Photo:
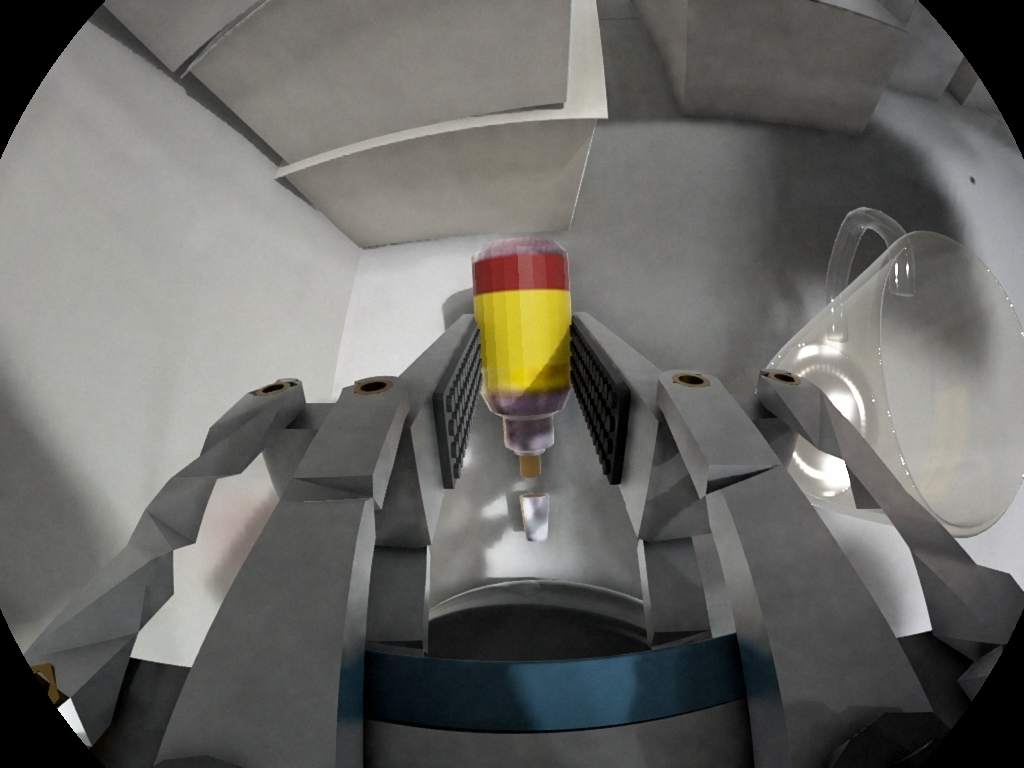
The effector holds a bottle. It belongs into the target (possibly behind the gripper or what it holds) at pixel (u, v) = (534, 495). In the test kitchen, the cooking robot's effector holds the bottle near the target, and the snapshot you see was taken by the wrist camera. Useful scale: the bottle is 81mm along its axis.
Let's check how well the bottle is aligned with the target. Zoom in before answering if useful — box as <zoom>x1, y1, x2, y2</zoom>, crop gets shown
<zoom>460, 410, 580, 530</zoom>
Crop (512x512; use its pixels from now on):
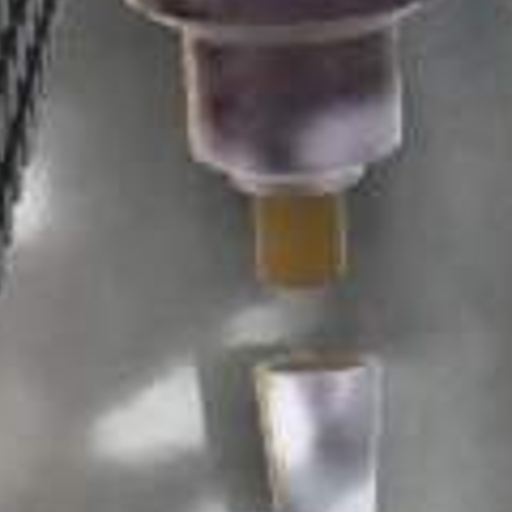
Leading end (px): [301, 272]
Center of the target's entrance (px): [317, 364]
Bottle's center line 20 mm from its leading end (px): [291, 46]
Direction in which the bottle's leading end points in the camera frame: [0.05, 0.99, 0.15]
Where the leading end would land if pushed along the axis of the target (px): [306, 360]
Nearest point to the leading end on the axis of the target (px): [312, 275]
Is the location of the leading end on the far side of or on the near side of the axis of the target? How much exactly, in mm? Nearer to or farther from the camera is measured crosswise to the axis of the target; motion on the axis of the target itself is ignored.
Unclear from this view: probably between 0 mm and 10 mm to the far side. A closer look or another angle would help.
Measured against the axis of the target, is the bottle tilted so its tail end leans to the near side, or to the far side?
Near side
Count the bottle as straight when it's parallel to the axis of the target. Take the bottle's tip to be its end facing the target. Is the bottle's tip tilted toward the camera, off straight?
No.
